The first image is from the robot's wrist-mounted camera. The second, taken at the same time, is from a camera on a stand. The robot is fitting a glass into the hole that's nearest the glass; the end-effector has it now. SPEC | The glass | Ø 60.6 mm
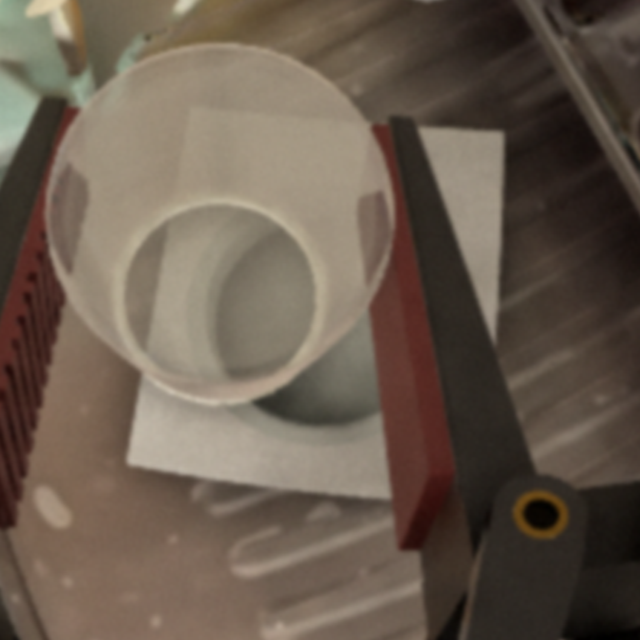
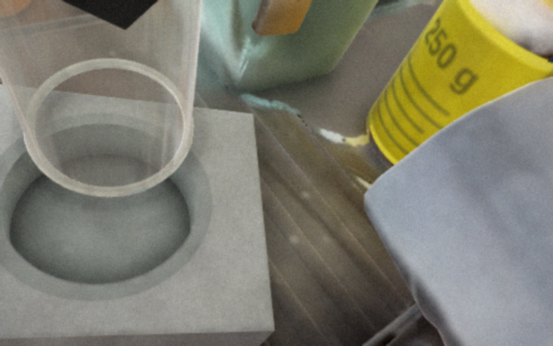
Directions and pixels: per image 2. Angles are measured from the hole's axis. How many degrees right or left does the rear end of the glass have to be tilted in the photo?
4° right.
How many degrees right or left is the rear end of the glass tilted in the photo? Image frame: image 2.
4° left.
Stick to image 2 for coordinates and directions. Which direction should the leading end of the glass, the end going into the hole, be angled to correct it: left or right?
left
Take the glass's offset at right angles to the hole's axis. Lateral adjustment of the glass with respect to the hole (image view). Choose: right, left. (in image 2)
Left
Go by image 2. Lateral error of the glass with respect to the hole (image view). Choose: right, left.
Right
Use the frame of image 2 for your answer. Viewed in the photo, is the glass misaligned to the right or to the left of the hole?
Right
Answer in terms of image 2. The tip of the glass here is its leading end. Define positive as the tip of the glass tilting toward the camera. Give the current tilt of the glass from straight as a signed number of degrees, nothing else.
-8
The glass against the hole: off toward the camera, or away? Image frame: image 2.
away
